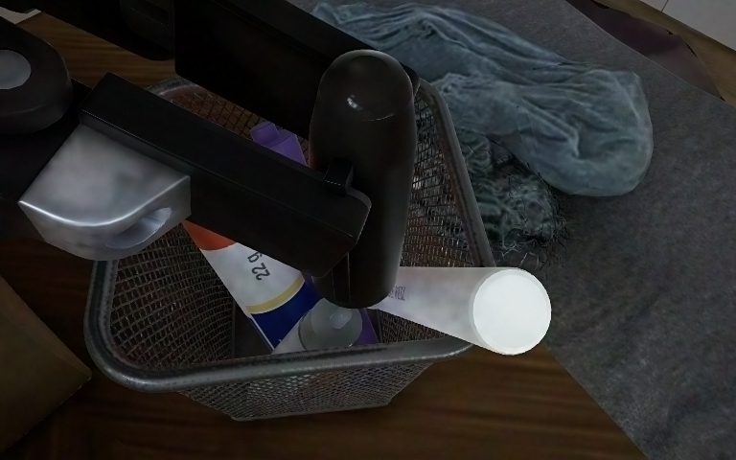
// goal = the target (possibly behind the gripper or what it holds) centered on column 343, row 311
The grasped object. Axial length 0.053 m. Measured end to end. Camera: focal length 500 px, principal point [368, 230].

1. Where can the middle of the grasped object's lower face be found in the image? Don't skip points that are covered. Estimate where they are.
[354, 269]
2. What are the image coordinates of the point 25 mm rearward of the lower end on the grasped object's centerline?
[358, 199]
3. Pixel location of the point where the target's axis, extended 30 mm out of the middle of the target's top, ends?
[345, 247]
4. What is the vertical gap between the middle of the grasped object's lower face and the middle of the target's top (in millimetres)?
22.2
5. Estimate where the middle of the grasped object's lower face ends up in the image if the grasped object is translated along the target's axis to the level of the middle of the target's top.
[351, 313]
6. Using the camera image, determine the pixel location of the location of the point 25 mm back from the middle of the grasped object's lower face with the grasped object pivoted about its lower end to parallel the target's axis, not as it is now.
[358, 197]
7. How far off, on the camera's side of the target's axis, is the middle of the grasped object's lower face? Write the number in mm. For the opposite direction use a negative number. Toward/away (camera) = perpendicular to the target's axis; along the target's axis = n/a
+0.4
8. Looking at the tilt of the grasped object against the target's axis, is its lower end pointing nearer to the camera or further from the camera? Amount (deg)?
1.4° further
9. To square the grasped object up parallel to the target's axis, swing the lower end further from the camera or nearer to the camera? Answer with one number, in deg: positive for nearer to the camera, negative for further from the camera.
+1.4
